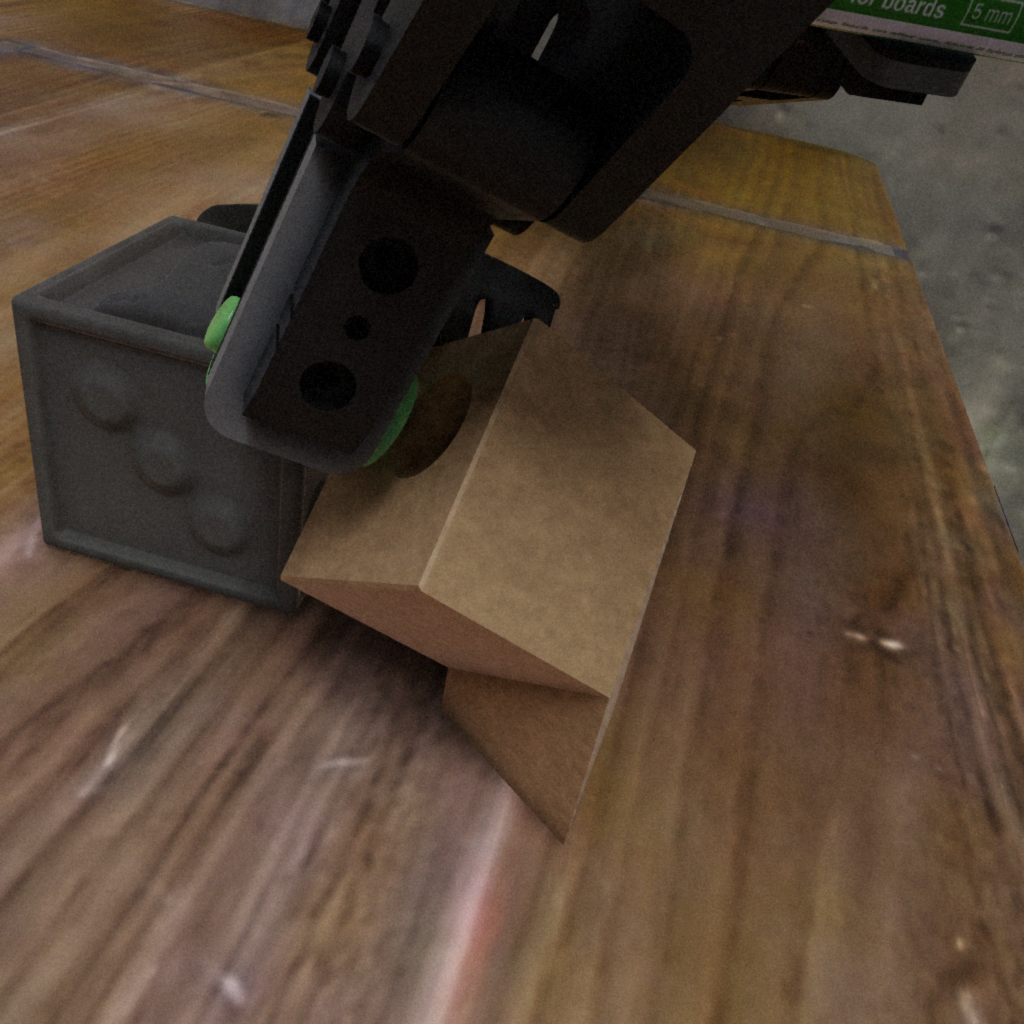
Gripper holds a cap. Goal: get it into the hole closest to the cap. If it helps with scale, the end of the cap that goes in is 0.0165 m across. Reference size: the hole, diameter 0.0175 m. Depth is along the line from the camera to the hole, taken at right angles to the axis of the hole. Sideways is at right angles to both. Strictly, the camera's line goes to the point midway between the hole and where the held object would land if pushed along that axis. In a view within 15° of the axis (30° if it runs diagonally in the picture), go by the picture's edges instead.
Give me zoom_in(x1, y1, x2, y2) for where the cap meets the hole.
zoom_in(180, 270, 540, 630)
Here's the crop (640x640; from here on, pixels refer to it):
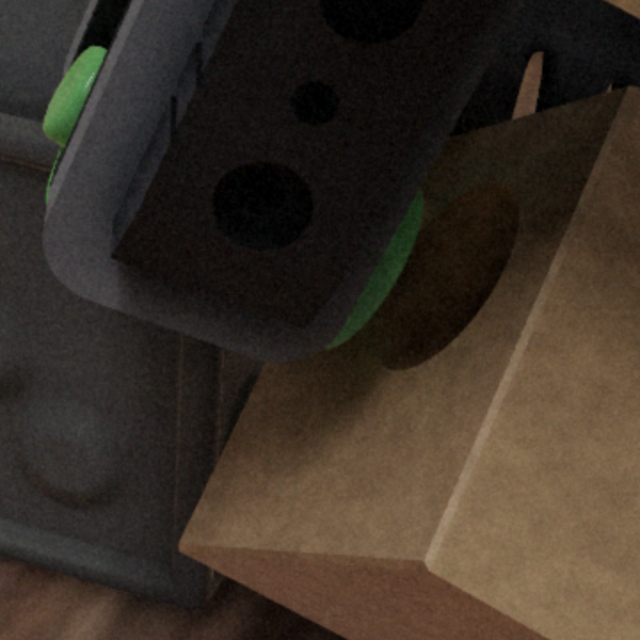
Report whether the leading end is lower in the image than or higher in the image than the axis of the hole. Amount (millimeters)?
2.8 mm lower
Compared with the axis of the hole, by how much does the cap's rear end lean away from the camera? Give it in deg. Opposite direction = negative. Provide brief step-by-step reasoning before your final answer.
If it were straight, the cap would be seen about 67° from end-on
It's seen about 70° from end-on
Its rear end leans 70 - 67 = 3° farther from the camera, so its leading end points closer to the camera
Final answer: 3
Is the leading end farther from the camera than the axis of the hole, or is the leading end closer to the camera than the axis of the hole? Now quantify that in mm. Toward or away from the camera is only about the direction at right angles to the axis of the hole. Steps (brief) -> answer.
Leading end at [367, 265], hole at [444, 275]
Gap along the axis ≈ 3.8 mm
Pushed straight in, it lands at [402, 288]
Its miss has a component of 26.5 px farther from the camera
Scale that way ≈ 5.19 px/mm
Offset = 26.5 / 5.19 = 5.1 mm
Final answer: 5.1 mm farther
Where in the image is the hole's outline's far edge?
[406, 250]
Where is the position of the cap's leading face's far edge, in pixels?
[341, 246]
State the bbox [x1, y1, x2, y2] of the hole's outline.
[373, 182, 519, 370]
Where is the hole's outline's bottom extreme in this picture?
[382, 365]
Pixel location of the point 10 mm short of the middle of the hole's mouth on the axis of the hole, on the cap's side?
[346, 207]
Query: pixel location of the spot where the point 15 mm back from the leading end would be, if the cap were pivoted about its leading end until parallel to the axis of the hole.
[215, 162]
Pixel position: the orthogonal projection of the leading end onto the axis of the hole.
[408, 250]
